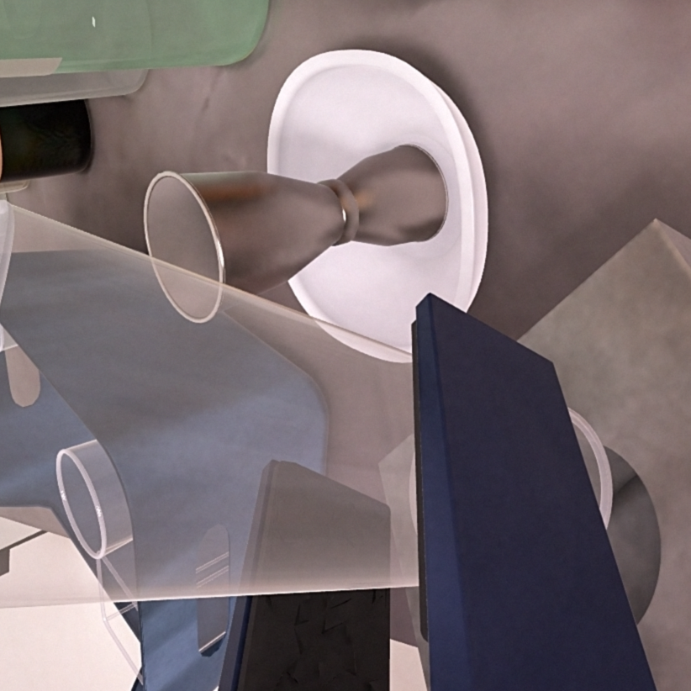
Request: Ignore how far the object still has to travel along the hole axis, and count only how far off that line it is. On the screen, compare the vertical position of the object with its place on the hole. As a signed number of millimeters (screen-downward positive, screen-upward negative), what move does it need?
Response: +8 mm
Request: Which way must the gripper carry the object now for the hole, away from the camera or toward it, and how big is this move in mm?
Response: Toward the camera, 2 mm.
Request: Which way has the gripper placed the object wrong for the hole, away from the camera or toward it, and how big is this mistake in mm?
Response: Away from the camera, 2 mm.
